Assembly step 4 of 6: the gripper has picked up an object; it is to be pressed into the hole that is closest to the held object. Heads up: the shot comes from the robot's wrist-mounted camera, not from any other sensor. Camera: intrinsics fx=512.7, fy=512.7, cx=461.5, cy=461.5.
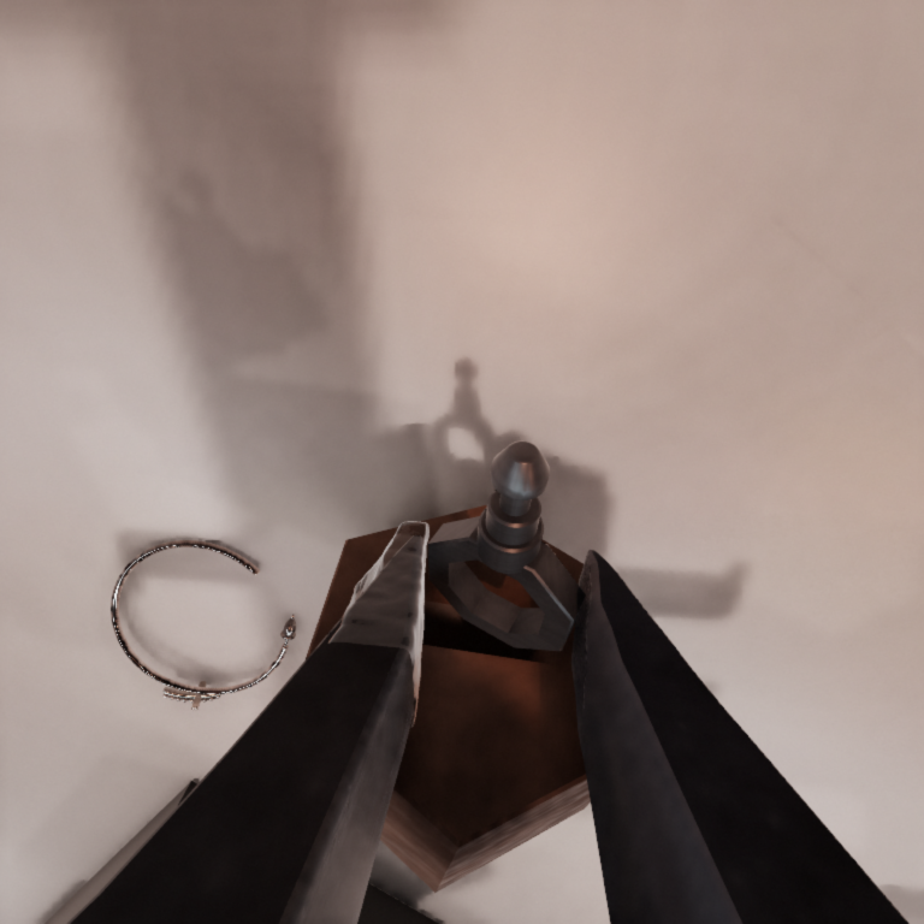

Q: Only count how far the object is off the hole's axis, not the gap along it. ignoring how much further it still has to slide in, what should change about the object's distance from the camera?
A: make it farther
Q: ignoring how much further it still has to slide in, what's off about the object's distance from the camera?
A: it's too close
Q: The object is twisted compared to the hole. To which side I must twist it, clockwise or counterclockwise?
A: Counterclockwise
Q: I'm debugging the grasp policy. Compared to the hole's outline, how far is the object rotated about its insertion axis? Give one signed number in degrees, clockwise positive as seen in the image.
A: 25°
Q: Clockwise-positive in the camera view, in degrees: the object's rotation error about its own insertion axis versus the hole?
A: 25°
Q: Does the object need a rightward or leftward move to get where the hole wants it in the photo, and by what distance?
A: Leftward, 2.5 mm
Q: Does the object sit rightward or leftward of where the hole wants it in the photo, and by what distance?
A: Rightward, 2.5 mm
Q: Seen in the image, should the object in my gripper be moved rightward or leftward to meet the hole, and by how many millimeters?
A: Leftward, 2.5 mm
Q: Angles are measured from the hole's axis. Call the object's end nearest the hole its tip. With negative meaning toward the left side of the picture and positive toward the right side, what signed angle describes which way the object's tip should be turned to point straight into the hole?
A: -4°
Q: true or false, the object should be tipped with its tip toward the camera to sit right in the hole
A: true
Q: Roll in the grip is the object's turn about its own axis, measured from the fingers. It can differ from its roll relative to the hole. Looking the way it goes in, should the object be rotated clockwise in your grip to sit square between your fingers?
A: No
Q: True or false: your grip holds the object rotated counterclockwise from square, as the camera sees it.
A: False
